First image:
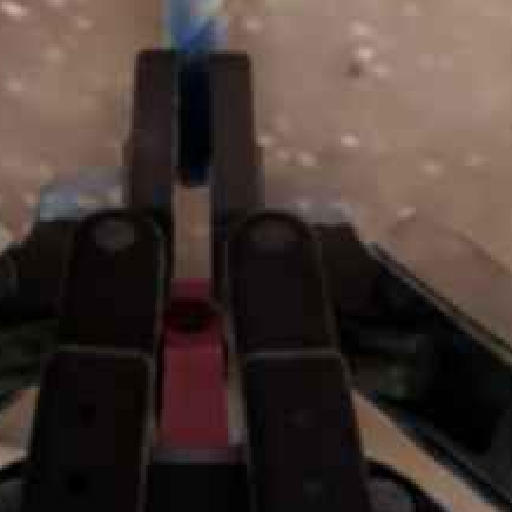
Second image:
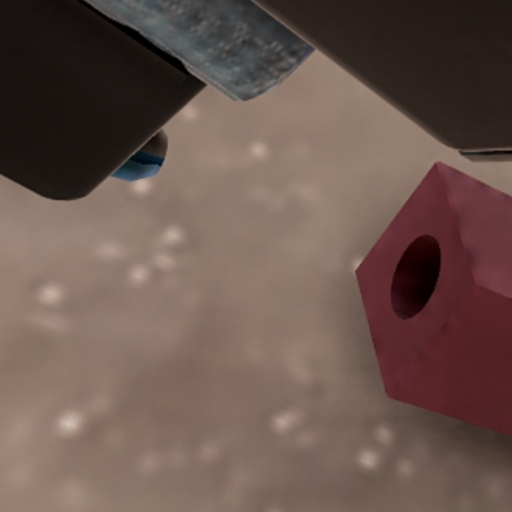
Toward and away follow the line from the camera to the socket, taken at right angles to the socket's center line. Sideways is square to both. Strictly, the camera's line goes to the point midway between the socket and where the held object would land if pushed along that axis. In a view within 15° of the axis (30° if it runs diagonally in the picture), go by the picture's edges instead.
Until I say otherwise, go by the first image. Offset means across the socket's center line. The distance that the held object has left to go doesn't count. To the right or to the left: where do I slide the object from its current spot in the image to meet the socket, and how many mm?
To the left, 0.6 mm
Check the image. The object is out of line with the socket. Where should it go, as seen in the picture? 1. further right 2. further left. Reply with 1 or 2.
2
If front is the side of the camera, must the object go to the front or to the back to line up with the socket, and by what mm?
To the back, 1.9 mm.
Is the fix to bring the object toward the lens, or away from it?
Away from the lens, 1.9 mm.
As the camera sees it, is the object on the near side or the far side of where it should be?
the near side
